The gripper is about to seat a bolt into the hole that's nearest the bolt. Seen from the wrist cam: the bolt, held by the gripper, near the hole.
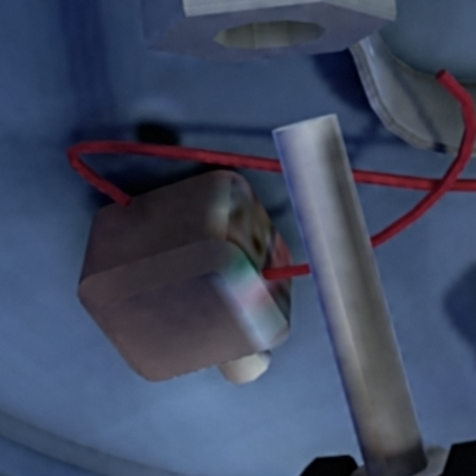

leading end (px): x=304, y=122
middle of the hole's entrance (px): x=270, y=35
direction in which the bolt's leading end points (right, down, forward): [-0.26, -0.96, -0.12]

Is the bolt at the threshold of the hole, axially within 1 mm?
no
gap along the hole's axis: 6.7 mm
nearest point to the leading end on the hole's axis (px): x=278, y=124

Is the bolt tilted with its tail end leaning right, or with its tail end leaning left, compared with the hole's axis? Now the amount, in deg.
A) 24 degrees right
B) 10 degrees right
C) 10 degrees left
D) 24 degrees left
B

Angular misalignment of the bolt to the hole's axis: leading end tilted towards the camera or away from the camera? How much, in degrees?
12 degrees towards

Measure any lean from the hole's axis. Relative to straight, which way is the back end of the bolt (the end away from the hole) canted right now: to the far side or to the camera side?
Far side
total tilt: 16 degrees
